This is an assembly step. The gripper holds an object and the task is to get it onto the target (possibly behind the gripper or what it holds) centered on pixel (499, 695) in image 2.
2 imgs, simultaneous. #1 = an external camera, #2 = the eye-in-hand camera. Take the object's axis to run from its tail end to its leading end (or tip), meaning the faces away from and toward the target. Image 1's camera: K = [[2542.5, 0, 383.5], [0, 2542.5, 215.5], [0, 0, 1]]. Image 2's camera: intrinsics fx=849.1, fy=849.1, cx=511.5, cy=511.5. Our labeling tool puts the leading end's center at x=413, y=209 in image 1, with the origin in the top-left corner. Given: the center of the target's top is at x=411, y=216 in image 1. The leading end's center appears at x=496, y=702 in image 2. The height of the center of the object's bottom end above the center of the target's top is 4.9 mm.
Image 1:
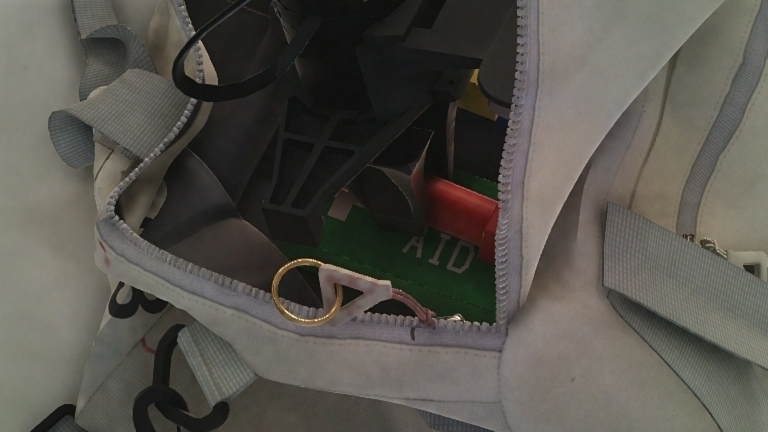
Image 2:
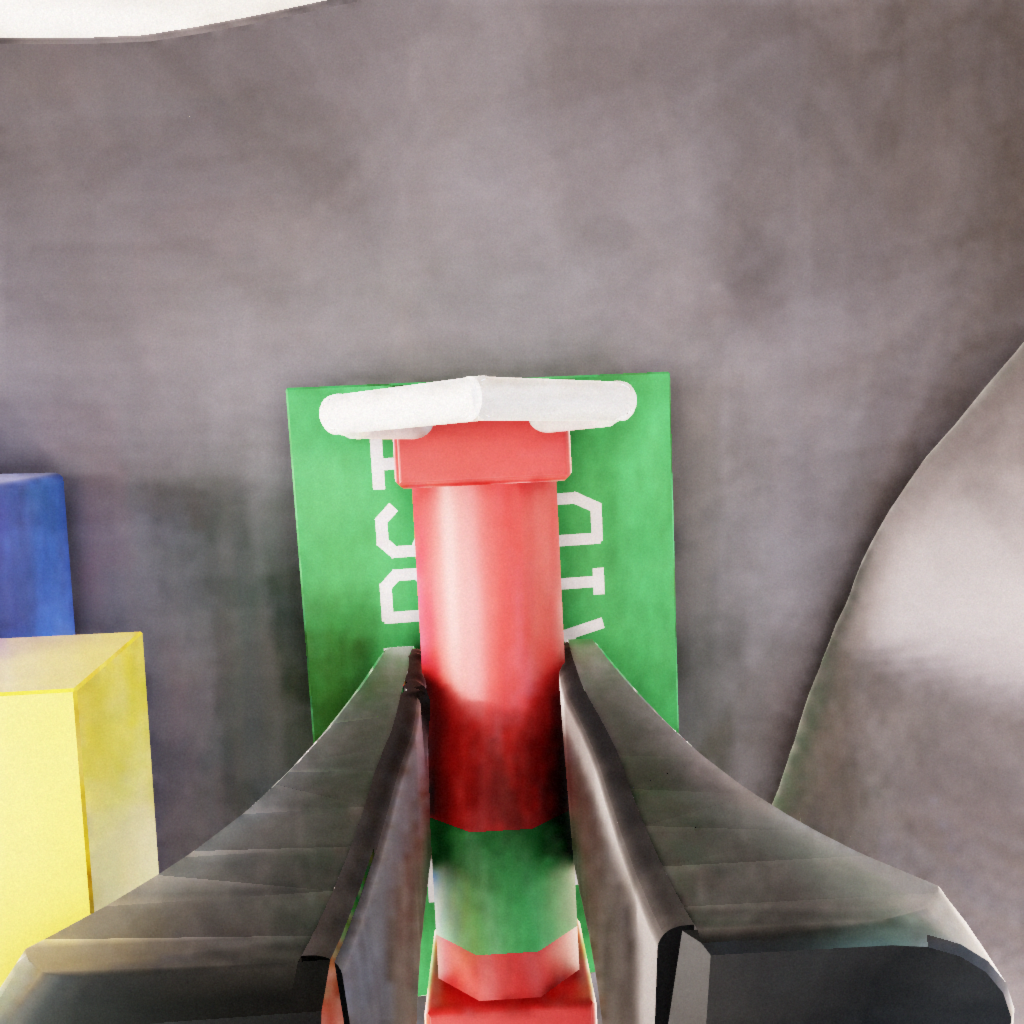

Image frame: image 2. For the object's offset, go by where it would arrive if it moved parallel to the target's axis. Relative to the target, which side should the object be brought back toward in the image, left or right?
Right
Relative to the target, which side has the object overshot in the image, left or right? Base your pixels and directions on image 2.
Left
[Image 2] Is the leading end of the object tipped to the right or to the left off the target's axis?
right
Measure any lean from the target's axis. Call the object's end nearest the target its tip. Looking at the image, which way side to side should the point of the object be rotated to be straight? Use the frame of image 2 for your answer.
Left
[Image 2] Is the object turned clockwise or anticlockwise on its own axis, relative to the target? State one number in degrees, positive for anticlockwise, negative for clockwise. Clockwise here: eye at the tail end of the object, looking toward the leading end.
0
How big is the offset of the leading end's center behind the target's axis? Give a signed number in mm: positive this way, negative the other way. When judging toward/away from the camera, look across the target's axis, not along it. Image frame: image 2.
-1
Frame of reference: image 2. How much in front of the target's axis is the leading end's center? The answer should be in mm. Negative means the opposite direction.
1
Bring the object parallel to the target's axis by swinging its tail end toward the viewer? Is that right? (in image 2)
no
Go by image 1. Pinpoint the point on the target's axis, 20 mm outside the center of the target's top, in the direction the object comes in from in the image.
x=411, y=192
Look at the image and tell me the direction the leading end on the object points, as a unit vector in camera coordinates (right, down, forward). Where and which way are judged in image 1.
[-0.10, 0.55, 0.83]
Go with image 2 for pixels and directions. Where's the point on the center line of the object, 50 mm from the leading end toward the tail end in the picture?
x=500, y=846
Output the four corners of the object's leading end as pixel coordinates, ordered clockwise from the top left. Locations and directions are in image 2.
x=406, y=406, x=554, y=399, x=582, y=988, x=438, y=997
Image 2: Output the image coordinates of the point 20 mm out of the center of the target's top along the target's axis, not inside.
x=517, y=744
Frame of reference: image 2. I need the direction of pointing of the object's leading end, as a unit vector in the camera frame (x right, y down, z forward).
[-0.03, -0.04, 1.00]
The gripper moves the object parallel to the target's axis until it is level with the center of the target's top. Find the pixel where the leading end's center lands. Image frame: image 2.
x=492, y=691
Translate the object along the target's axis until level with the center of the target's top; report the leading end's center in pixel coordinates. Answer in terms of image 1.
x=413, y=214
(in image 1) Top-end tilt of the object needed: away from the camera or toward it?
The top end needs tilting 4° toward the camera.
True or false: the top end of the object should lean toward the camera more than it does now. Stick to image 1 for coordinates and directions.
True
